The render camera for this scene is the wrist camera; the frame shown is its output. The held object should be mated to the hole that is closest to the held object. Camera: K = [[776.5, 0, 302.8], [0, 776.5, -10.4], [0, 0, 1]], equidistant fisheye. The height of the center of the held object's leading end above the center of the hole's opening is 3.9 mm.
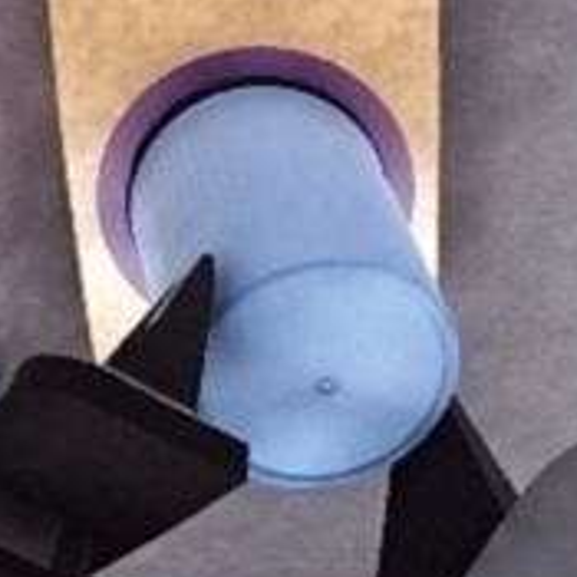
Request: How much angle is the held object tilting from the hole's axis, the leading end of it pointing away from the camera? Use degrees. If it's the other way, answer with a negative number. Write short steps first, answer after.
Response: Leading end at x=260, y=211
50 mm back along its center line: x=283, y=273
If it were straight, that would be at x=275, y=283
The difference has a component of 7.7 px toward the camera
At about 3.25 px/mm, that's 7.7 / 3.25 = 2.4 mm
Its tail end leans asin(2.4 / 50) = 3° that way, so its leading end points away from the camera
=> 3
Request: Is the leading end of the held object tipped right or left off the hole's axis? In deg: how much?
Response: 3 degrees left
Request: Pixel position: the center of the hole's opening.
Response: x=257, y=204
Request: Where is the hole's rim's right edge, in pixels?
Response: x=386, y=178
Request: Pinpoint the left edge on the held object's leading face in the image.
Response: x=134, y=235
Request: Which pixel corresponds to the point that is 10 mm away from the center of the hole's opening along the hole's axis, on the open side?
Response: x=260, y=216
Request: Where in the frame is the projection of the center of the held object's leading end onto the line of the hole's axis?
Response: x=258, y=209
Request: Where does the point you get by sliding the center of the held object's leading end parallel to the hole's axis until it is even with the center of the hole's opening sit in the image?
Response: x=259, y=206
